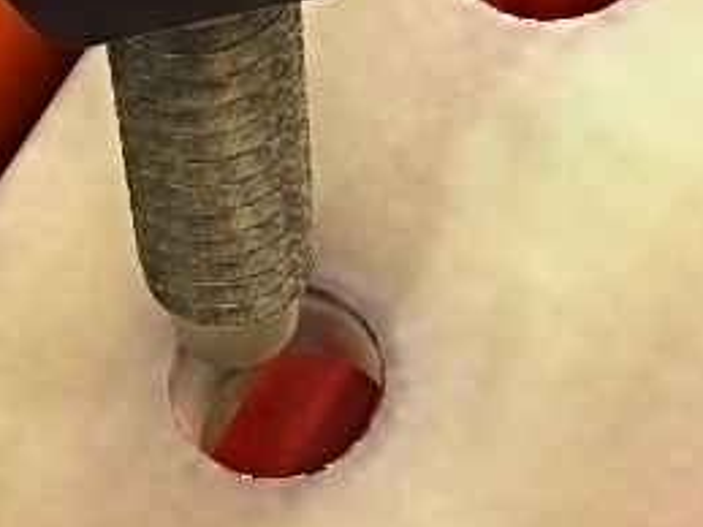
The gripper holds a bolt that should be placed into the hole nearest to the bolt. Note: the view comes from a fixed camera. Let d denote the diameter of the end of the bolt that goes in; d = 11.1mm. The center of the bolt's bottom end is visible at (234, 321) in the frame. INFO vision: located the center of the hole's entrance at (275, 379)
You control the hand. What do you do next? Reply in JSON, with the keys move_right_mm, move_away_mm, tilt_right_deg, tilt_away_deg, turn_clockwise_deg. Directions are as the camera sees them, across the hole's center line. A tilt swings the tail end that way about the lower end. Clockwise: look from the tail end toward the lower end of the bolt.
{"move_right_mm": 1.2, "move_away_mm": -1.8, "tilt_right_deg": -8, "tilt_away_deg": -6, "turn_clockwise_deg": 0}
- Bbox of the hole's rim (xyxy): [173, 286, 380, 476]
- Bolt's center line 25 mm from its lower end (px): (208, 84)
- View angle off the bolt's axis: 34°
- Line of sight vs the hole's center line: 26°
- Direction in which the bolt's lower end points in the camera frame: [0.21, 0.64, 0.74]
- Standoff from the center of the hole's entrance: 7 mm
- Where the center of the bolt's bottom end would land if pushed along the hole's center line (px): (250, 363)
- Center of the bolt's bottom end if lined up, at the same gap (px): (260, 337)
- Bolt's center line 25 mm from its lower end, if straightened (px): (162, 136)
